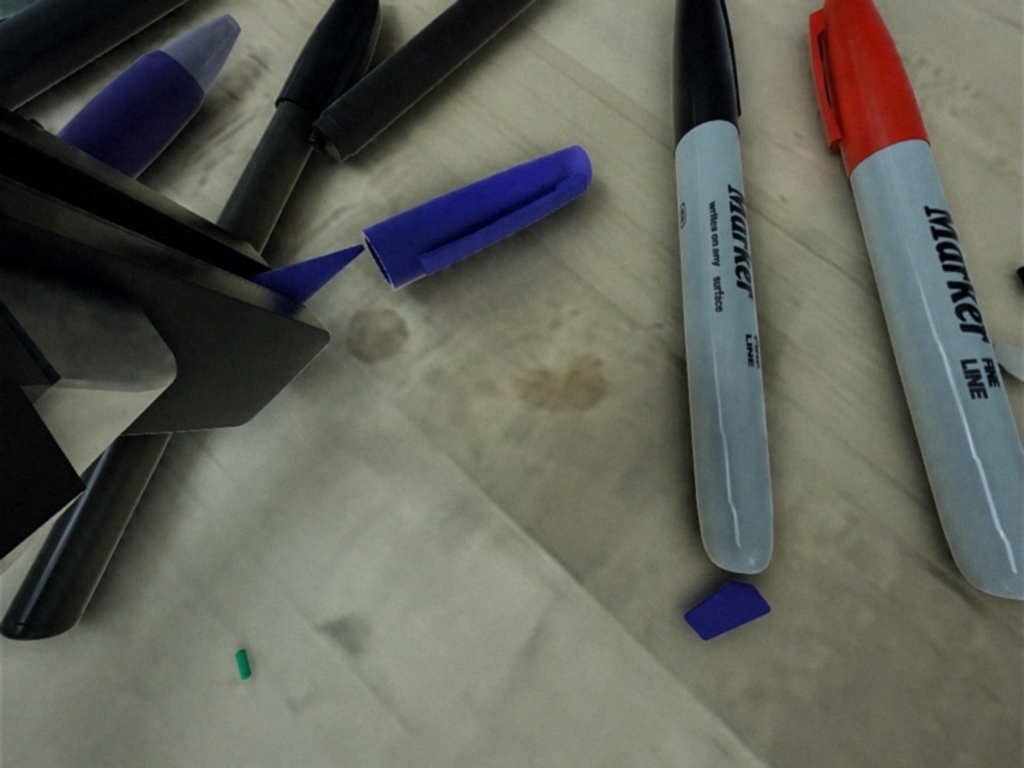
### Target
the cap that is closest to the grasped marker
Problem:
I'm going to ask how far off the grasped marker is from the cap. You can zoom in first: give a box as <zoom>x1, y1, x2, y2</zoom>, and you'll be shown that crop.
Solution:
<zoom>270, 130, 440, 300</zoom>
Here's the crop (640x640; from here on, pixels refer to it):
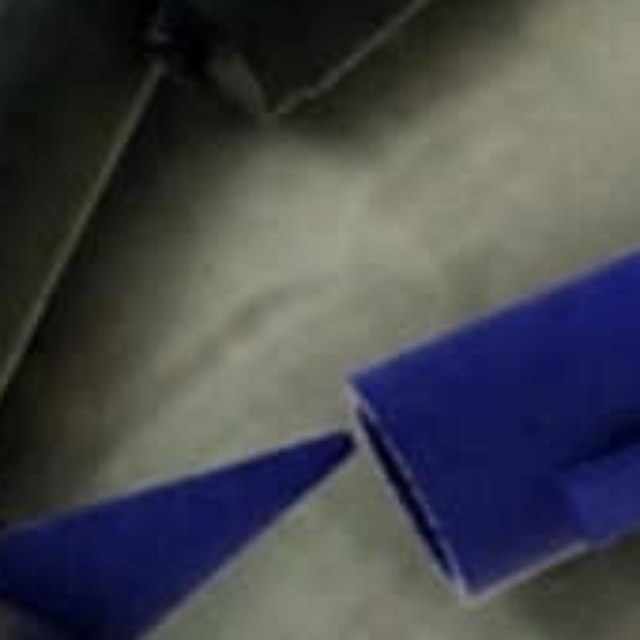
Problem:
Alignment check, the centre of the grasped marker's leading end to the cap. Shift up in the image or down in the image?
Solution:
down
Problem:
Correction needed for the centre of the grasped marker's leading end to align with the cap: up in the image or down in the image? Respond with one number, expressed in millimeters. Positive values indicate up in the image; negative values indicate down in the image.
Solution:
-3.3
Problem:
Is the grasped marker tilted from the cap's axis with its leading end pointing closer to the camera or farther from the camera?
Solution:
farther
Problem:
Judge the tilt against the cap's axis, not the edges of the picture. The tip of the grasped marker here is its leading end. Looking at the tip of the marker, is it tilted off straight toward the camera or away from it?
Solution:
Away
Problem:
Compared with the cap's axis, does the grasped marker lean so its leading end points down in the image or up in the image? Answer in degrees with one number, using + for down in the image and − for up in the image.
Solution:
-4
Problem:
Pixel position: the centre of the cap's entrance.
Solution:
(406, 496)
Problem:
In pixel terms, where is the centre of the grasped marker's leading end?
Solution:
(352, 439)
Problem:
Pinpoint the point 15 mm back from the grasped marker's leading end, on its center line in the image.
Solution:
(62, 600)
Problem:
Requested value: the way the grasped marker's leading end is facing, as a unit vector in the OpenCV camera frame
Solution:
[0.69, -0.61, 0.38]
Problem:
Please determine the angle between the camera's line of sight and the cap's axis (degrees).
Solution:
85°
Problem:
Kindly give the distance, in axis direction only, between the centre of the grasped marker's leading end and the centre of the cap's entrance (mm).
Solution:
1.1 mm
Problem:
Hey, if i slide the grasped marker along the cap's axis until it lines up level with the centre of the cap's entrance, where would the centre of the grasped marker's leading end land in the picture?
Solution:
(373, 429)
